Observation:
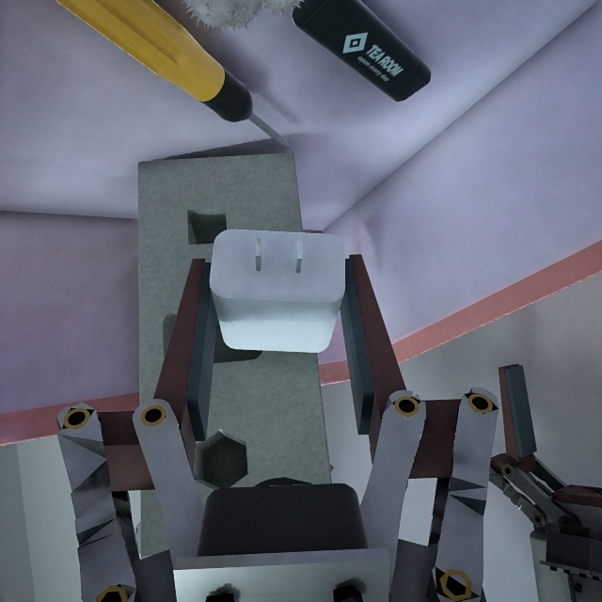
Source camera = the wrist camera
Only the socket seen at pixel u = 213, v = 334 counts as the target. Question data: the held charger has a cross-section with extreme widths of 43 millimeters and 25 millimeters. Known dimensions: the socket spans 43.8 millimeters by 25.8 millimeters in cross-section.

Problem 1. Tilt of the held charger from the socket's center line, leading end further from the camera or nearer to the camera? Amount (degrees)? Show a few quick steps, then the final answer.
If it were straight, the held charger would be seen about 17° from end-on
It's seen about 22° from end-on
Its tail end leans 22 - 17 = 5° further from the camera, so its leading end points nearer to the camera
=> 5° nearer
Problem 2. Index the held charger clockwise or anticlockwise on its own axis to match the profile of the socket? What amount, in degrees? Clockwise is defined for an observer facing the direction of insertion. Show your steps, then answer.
Across its leading end, its midline runs from (224,320) to (330,324)
Matched to the socket, that would run from (224,326) to (329,318)
So it's rolled about 8° clockwise
=> 8° anticlockwise
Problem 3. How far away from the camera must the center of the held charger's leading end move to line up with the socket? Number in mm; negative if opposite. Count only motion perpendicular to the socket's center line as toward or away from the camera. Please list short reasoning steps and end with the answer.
Leading end at (277,322), socket at (213,334)
Gap along the axis ≈ 22.8 mm
Pushed straight in, it lands at (276,337)
Its miss has a component of 12.8 px nearer to the camera
Scale that way ≈ 2.17 px/mm
Offset = 12.8 / 2.17 = 5.9 mm
=> 5.9
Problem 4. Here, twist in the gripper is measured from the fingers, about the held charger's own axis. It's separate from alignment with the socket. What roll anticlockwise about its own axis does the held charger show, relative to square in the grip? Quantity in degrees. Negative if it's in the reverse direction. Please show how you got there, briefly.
Across its leading end, its midline runs from (224,320) to (330,324)
Square in the fingers, that would run from (224,323) to (330,321)
So it's rolled about 4° clockwise
=> -4
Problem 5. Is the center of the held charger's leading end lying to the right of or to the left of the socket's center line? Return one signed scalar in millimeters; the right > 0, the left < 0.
27.6
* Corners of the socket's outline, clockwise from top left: (162,311), (260,303), (264,358), (163,367)
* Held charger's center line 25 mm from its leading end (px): (277,297)
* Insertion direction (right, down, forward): [-0.06, 0.32, 0.95]
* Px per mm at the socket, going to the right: 2.3
